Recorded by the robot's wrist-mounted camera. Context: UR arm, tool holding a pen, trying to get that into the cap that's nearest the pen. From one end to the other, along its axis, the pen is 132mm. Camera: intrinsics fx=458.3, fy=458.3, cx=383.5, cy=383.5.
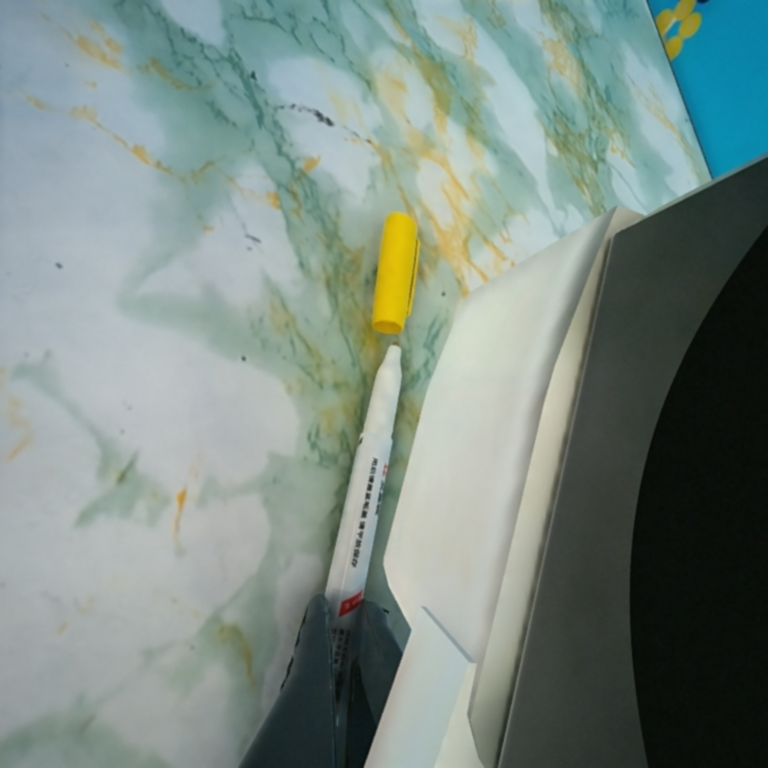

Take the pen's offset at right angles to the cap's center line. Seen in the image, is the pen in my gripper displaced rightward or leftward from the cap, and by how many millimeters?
Rightward, 3.5 mm
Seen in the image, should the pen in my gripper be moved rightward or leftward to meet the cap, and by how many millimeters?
Leftward, 3.5 mm
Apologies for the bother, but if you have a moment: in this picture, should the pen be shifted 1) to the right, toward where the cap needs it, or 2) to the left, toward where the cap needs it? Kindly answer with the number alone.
2
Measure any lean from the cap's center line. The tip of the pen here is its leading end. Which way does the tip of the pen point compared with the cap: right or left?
Right
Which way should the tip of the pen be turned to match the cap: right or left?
Left
